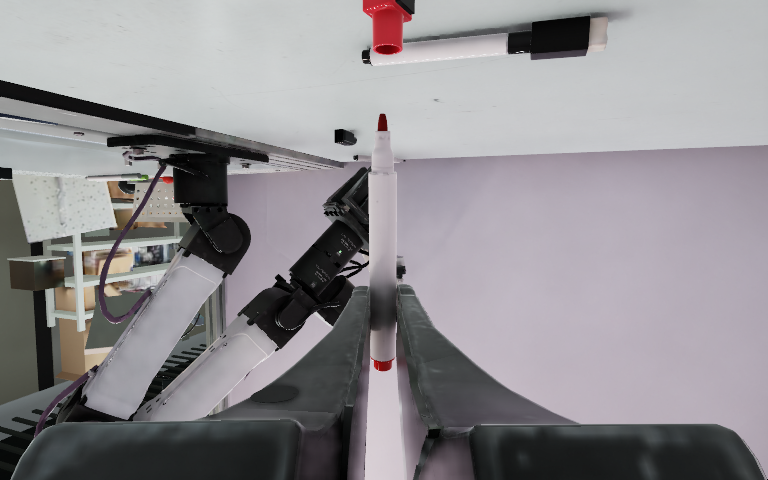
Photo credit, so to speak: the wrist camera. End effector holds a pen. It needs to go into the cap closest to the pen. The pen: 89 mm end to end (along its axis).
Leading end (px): [382, 113]
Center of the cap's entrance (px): [387, 49]
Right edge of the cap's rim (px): [399, 49]
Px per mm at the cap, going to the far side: 1.2
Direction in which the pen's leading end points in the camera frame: [0.00, -0.96, -0.28]
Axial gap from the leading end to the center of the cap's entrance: 19.1 mm
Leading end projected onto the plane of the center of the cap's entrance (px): [382, 49]
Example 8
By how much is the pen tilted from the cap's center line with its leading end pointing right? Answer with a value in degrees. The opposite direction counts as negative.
0
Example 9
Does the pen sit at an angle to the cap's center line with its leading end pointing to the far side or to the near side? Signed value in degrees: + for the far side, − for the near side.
-12
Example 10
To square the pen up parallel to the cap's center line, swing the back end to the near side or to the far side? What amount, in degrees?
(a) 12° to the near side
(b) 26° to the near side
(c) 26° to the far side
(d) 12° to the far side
a
